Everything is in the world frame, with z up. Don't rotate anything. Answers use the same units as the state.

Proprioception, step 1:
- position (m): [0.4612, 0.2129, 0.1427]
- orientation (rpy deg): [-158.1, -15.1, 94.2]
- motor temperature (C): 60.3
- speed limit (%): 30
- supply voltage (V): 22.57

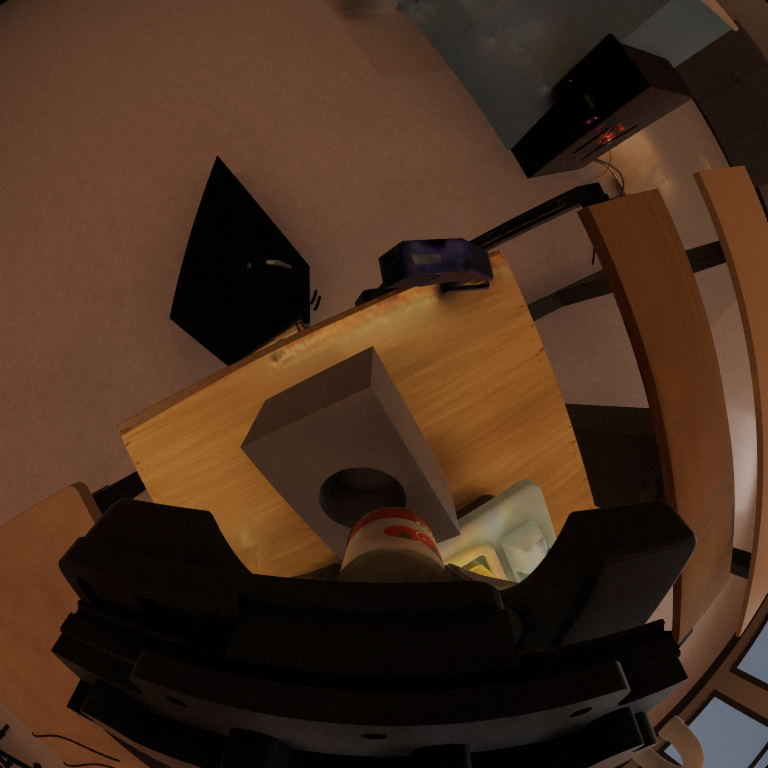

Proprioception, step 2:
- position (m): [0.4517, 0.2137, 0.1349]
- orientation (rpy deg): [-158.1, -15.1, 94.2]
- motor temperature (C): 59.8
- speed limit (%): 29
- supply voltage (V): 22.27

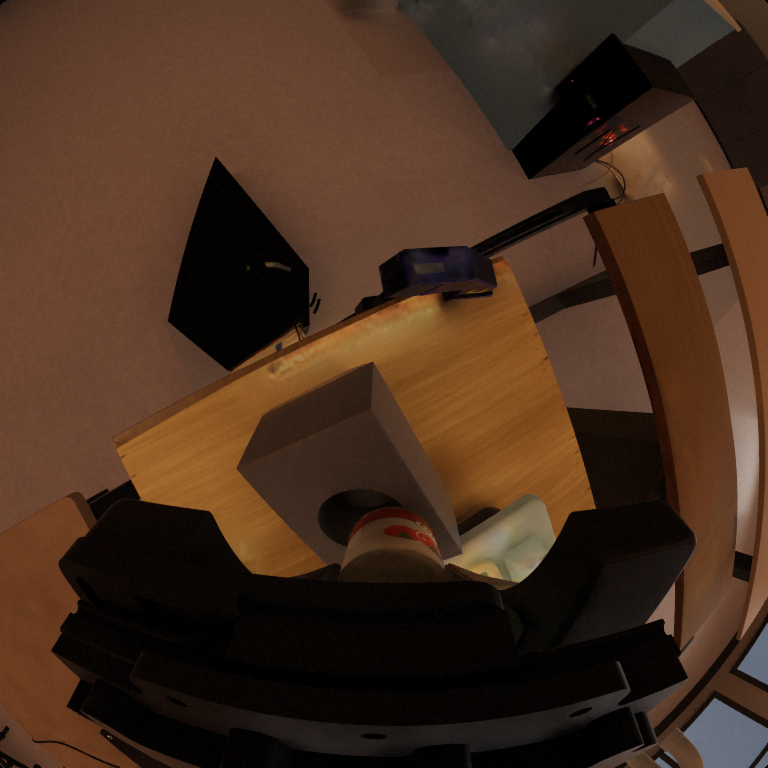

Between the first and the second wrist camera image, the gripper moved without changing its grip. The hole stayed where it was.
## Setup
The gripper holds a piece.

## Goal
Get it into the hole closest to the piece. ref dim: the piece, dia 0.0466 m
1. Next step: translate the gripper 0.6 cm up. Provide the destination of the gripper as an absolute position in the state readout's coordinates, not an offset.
[0.4517, 0.2137, 0.1409]
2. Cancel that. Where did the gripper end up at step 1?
[0.4612, 0.2129, 0.1427]
